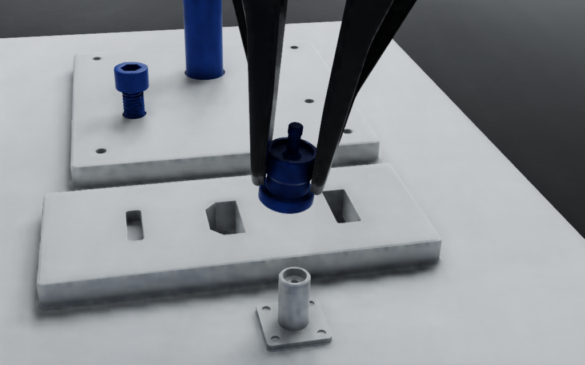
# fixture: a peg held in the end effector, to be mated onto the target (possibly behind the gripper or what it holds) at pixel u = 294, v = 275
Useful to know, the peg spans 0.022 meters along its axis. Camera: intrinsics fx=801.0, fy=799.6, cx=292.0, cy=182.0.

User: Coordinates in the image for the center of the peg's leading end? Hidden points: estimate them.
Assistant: (285, 198)
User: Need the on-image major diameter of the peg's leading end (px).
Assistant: 55 px
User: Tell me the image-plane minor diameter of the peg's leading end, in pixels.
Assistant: 31 px
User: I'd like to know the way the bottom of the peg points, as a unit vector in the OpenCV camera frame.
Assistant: [-0.12, 0.83, 0.54]
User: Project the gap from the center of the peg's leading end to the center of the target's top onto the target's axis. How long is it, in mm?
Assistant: 18.3 mm
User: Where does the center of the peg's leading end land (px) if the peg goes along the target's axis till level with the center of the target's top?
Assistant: (284, 257)
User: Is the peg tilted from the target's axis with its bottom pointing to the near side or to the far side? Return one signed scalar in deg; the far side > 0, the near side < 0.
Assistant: 3.1
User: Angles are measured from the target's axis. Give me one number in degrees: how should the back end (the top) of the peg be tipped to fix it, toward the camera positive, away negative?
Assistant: -3.1°
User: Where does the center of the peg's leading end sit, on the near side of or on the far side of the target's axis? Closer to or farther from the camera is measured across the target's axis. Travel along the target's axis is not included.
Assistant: Far side
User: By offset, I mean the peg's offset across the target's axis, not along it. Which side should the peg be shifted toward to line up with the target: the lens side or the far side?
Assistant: the lens side
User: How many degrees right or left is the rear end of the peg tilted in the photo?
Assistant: 5.7° right.
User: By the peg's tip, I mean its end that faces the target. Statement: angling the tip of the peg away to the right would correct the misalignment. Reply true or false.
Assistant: true
